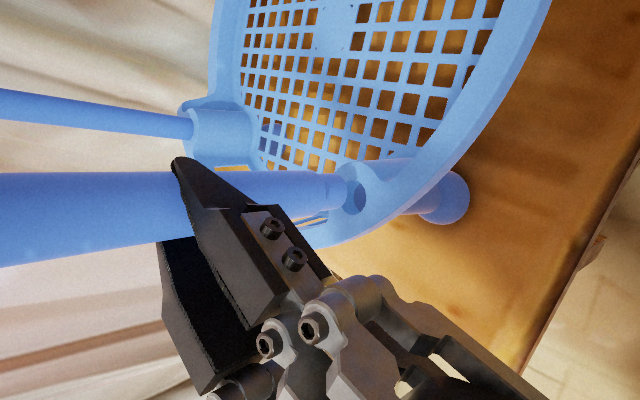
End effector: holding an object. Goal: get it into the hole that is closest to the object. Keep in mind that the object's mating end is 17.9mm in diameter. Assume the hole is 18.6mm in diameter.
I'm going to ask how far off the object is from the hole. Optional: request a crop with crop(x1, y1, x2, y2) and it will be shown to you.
crop(160, 100, 410, 350)
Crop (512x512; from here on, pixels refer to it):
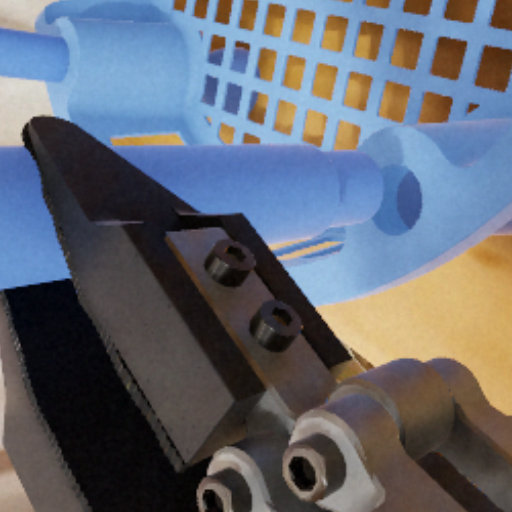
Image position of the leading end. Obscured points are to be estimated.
(355, 186)
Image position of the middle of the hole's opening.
(393, 199)
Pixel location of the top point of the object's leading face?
(354, 149)
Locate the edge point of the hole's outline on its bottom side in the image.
(393, 235)
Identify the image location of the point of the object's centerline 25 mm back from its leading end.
(288, 192)
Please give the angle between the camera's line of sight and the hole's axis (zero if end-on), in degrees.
40
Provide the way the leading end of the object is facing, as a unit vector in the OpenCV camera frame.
[0.62, -0.07, 0.78]
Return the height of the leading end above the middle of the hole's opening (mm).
16
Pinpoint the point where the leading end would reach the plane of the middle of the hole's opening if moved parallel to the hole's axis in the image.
(399, 187)
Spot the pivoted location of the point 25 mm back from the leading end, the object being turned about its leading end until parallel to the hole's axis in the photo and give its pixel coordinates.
(277, 185)
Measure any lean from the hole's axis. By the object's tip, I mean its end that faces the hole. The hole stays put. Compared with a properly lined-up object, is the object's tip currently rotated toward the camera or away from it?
The tip is rotated 7° away from the camera.
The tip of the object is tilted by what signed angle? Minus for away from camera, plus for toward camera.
-7°
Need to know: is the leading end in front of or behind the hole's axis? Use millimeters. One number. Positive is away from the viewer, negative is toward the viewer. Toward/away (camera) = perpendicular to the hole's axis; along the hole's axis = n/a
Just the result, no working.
-2
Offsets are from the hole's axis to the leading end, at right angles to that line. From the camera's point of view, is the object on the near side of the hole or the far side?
The near side.
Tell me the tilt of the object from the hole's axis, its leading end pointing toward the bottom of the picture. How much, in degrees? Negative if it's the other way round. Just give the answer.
-4
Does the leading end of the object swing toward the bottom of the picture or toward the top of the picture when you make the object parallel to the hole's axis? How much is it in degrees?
4° down
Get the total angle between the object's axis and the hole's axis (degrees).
8
